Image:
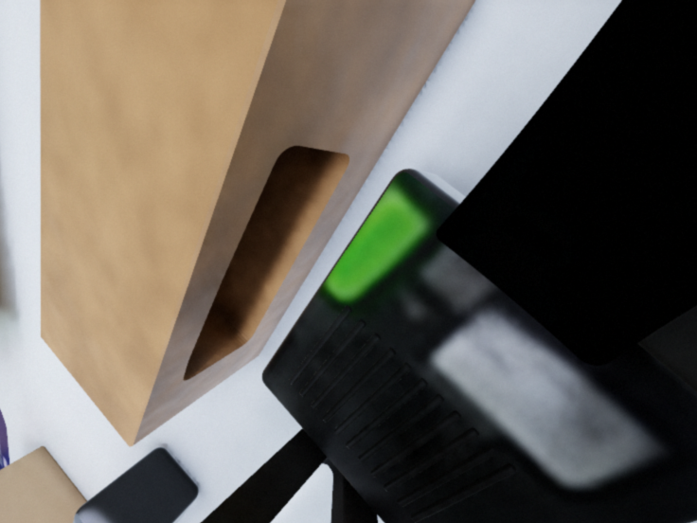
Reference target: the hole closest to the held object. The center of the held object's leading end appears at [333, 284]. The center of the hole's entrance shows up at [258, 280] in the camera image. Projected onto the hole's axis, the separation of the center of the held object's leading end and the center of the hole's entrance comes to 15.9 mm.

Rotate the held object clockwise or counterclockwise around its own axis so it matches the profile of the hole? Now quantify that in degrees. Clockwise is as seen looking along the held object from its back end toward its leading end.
0°
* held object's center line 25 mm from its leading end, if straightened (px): [407, 350]
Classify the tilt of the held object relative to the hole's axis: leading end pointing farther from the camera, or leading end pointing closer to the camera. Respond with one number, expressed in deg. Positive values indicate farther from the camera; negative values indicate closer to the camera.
2
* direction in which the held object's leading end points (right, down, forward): [-0.71, -0.66, 0.22]
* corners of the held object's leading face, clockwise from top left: [397, 162], [427, 170], [300, 345], [255, 377]
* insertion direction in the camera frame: [-0.74, -0.65, 0.18]
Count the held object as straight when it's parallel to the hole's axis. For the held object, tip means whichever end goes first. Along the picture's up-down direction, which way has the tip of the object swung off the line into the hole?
Upward
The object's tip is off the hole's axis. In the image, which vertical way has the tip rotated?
Up
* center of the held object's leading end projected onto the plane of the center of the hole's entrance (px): [290, 245]
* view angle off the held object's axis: 76°
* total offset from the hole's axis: 12.5 mm
